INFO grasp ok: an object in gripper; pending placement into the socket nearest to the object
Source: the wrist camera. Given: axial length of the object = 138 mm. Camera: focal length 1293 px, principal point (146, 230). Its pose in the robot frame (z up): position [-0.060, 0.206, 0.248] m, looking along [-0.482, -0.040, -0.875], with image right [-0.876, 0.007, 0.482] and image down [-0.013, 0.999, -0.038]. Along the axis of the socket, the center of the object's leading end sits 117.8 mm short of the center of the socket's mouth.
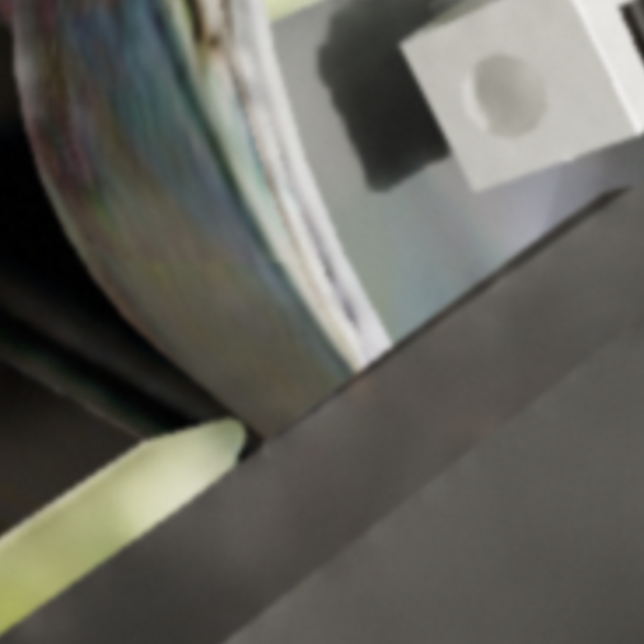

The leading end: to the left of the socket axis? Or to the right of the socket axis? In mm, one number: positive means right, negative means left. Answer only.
6.1
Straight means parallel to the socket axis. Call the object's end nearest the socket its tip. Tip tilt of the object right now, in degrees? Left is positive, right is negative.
-4°
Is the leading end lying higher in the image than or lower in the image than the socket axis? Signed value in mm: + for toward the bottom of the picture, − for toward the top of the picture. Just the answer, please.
8.8
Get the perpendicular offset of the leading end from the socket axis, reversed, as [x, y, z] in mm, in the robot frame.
[5.1, -9.4, -1.0]
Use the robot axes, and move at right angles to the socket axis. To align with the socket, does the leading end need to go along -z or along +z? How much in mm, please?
-z, 1.0 mm
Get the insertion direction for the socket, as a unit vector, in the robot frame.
[-0.84, -0.42, -0.35]
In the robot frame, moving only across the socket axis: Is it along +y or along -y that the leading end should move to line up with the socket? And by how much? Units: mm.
-y, 9.4 mm
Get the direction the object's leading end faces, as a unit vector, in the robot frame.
[-0.86, -0.42, -0.28]
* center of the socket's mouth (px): (503, 96)
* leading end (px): (234, 430)
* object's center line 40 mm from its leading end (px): (46, 596)
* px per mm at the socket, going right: 4.8
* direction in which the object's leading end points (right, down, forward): [0.62, -0.40, 0.68]
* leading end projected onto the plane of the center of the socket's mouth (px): (526, 142)
